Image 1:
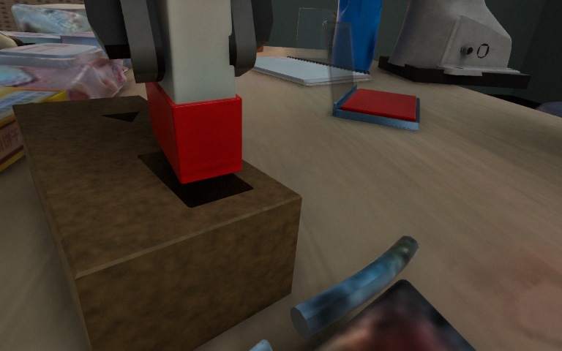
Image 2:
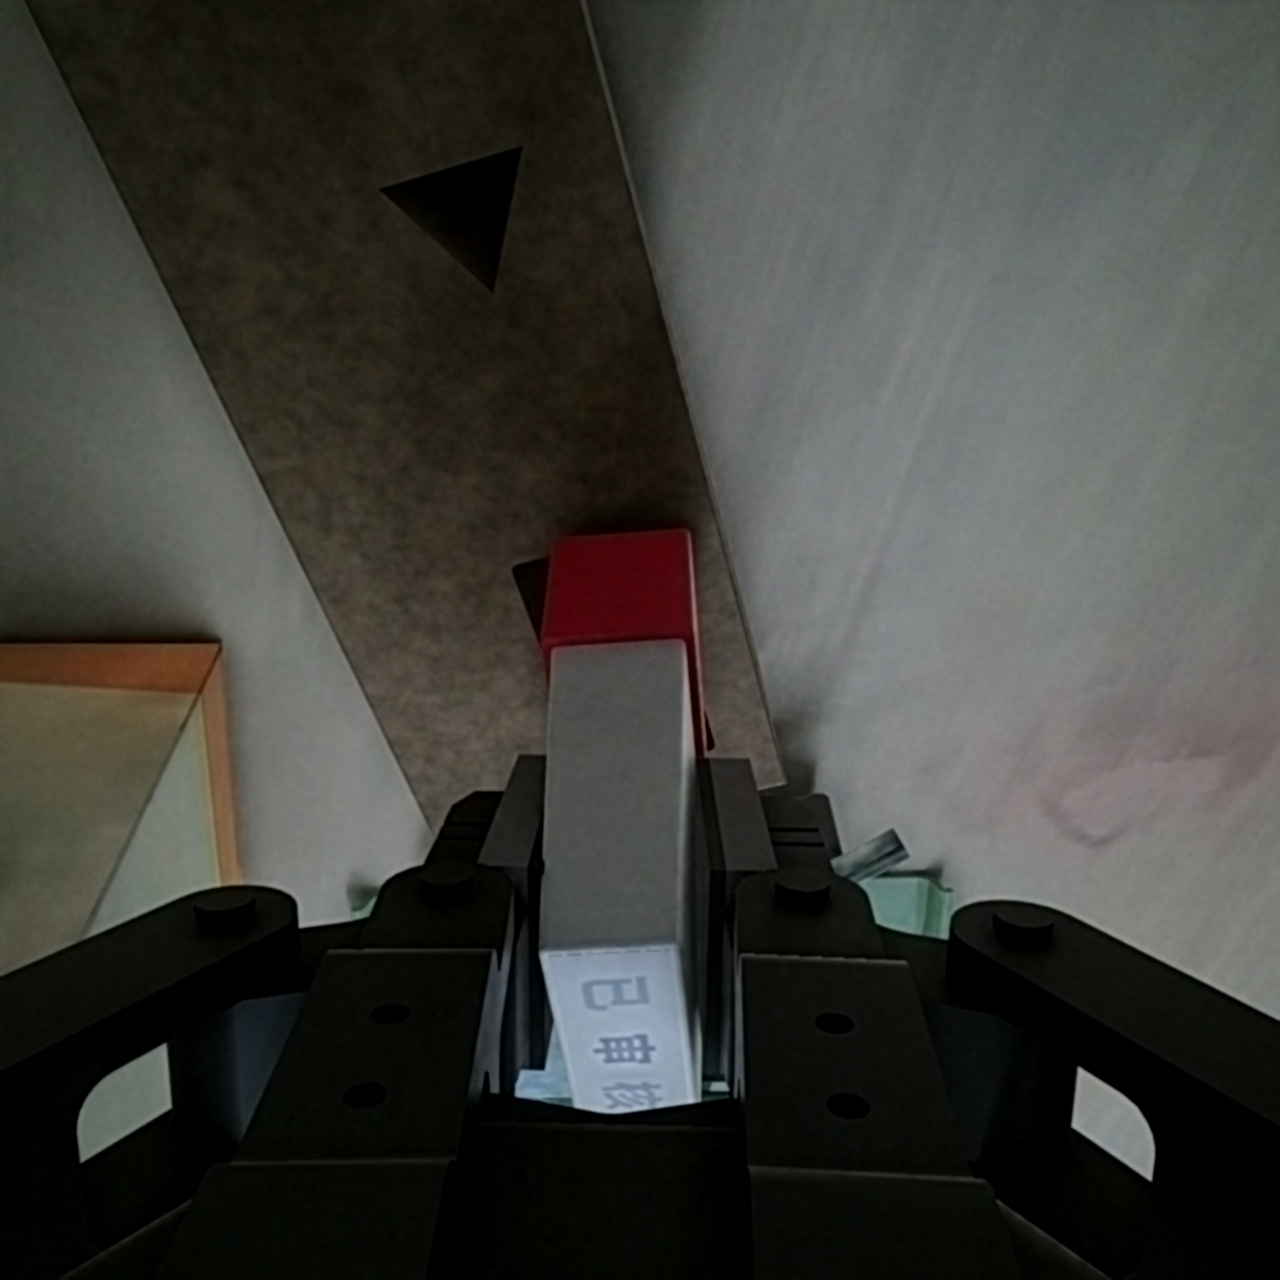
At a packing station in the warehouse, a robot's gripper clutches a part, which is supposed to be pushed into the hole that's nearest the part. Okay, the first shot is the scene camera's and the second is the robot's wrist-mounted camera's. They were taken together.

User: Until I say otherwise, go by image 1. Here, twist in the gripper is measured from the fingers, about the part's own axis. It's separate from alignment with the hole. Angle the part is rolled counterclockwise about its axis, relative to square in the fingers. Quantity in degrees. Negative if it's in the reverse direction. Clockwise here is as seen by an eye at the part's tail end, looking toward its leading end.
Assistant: +6

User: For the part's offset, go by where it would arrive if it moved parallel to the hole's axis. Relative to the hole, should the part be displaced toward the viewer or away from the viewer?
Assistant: Toward the viewer

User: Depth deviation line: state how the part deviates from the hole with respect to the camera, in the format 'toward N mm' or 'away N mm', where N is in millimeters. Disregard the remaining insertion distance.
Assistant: away 6.4 mm

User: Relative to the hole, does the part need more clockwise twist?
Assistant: No.

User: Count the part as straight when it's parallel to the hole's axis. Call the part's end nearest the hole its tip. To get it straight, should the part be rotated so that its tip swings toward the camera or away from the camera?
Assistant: Toward the camera

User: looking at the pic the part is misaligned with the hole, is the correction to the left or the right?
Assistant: to the left

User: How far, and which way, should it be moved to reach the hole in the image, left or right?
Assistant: 1.0 mm left
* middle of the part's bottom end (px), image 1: [193, 149]
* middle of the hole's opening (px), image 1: [191, 170]
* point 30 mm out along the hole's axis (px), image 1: [186, 71]
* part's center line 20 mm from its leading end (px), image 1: [188, 88]
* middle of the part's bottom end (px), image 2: [633, 644]
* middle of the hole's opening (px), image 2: [618, 662]
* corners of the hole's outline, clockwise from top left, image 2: [509, 566], [650, 529], [716, 749], [590, 779]
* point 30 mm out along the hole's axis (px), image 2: [626, 796]
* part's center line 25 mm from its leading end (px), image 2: [631, 769]
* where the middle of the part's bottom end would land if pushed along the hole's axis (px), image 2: [632, 626]
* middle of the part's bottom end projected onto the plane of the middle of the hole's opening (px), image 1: [194, 162]
